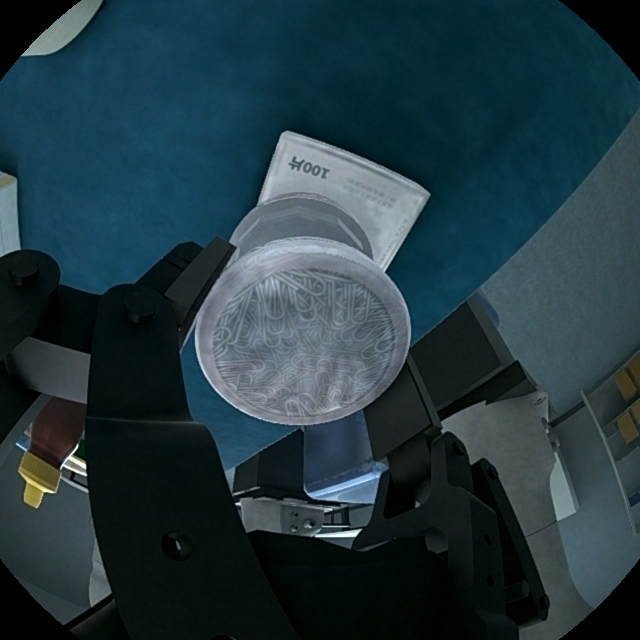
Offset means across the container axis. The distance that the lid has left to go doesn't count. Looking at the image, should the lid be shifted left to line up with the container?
Yes

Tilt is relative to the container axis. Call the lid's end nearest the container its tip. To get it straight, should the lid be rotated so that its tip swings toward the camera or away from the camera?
Toward the camera

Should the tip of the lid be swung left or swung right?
It should be swung right.
